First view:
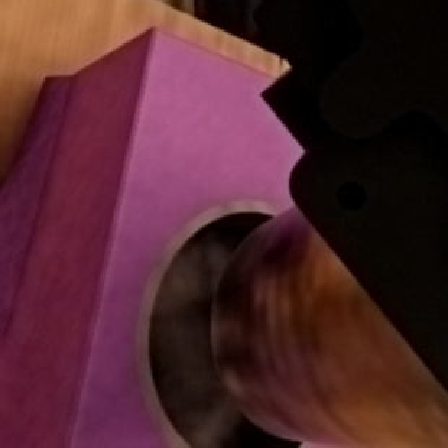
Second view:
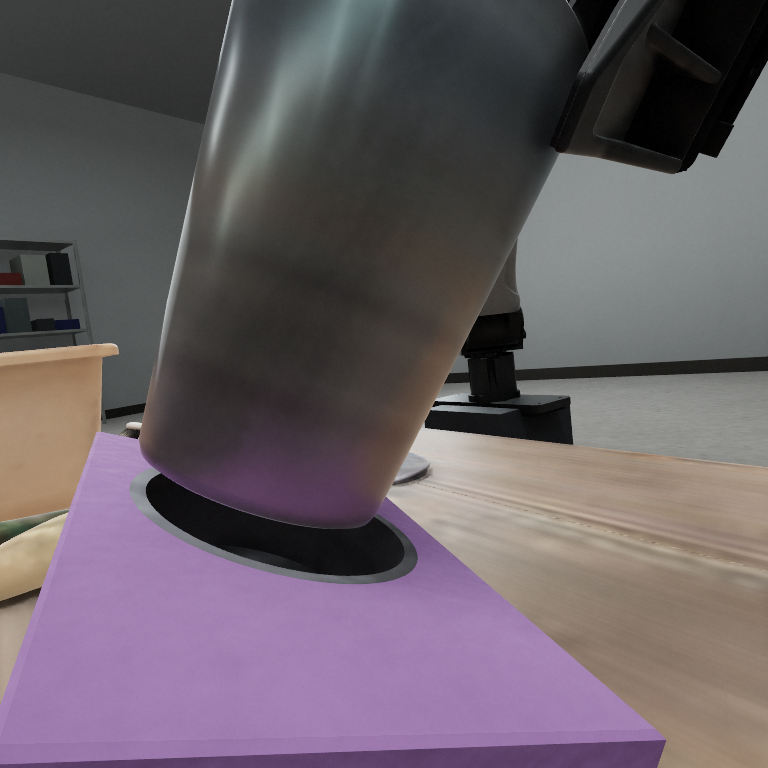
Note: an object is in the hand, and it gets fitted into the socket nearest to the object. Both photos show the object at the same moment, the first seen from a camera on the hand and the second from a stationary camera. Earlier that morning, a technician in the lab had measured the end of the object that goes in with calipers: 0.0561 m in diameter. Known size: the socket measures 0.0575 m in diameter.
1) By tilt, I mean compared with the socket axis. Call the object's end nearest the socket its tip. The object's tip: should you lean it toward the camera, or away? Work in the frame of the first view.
toward
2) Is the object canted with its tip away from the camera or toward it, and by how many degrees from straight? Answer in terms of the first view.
Tip away from the camera, 3°
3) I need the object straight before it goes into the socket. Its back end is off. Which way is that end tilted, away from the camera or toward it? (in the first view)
Toward the camera.
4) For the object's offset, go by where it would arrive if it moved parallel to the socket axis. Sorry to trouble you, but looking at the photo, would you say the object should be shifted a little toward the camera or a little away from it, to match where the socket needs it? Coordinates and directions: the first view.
toward
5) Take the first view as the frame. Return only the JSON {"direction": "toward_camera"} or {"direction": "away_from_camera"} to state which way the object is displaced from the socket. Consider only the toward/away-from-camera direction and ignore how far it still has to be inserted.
{"direction": "away_from_camera"}
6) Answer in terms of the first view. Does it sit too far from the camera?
Yes.
